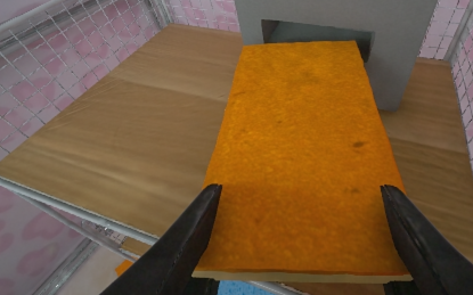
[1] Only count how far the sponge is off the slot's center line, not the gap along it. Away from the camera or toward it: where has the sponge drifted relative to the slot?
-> Away from it
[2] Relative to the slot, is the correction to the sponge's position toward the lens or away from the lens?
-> Toward the lens
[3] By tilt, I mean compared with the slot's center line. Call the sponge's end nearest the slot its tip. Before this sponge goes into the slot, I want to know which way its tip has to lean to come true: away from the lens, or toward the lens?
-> Toward the lens
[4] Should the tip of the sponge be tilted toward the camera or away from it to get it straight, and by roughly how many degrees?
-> Toward the camera, 9°
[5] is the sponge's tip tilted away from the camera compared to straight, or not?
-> yes
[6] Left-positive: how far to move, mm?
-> -5.7 mm
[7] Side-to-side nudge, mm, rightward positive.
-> 5.7 mm
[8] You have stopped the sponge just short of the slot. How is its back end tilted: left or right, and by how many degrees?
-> Right, 15°
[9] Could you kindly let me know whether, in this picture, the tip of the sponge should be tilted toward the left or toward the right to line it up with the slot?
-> The tip should be tilted toward the right.
